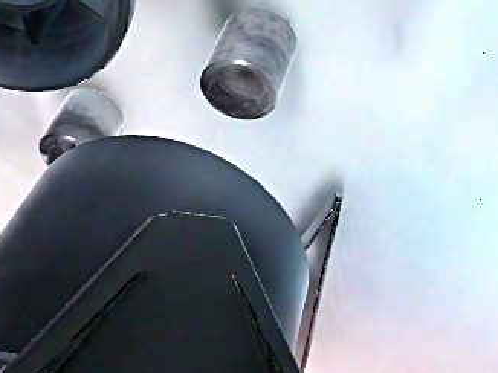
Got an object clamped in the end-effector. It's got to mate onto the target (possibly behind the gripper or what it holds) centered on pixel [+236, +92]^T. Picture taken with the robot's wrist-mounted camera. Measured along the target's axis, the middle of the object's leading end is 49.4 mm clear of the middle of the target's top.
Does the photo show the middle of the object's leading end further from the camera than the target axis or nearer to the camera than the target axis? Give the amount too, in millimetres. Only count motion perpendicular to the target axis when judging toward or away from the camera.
nearer, 4.7 mm
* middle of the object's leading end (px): [163, 253]
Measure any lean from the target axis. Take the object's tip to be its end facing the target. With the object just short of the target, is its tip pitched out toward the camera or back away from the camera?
Back away from the camera
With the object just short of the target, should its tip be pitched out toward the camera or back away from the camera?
Out toward the camera
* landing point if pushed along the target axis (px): [238, 76]
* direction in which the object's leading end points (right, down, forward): [0.32, -0.58, 0.75]
